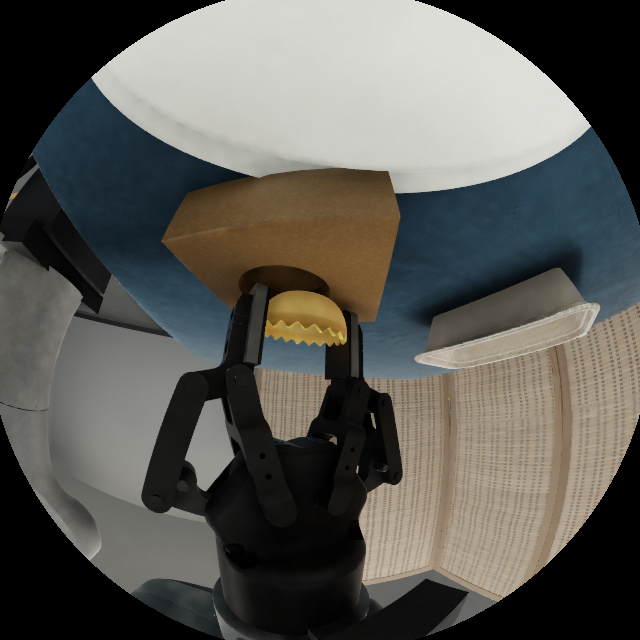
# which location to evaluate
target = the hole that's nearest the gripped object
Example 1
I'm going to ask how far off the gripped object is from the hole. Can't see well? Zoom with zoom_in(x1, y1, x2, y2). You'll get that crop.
zoom_in(170, 180, 390, 400)
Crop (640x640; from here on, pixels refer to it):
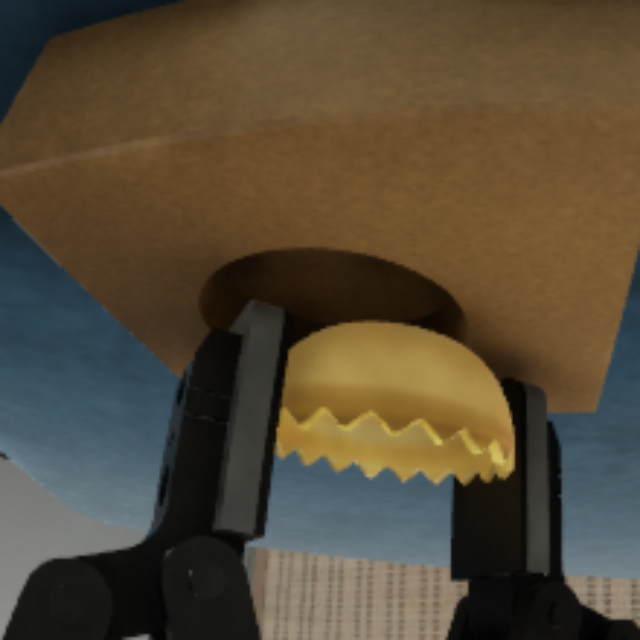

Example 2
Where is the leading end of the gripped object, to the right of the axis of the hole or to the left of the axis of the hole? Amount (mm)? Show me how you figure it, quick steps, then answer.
Leading end at (395, 345), hole at (331, 325)
Gap along the axis ≈ 2.1 mm
Pushed straight in, it lands at (396, 335)
Its miss has a component of 65.2 px to the right
Scale that way ≈ 5.46 px/mm
Offset = 65.2 / 5.46 = 11.9 mm
So: Right, 11.9 mm

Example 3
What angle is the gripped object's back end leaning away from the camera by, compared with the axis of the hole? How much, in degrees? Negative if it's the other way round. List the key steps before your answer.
If it were straight, the gripped object would be seen about 64° from end-on
It's seen about 70° from end-on
Its back end leans 70 - 64 = 6° further from the camera, so its leading end points nearer to the camera
So: 6

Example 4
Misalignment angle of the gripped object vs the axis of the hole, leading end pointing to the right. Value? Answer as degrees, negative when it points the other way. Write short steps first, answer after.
Leading end at (395, 345)
20 mm back along its center line: (380, 452)
If it were straight, that would be at (386, 449)
The difference has a component of 5.3 px to the left
At about 5.75 px/mm, that's 5.3 / 5.75 = 0.9 mm
Its back end leans asin(0.9 / 20) = 3° that way, so its leading end points to the right
So: 3
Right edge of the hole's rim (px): (465, 339)
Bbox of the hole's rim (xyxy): [198, 247, 467, 379]
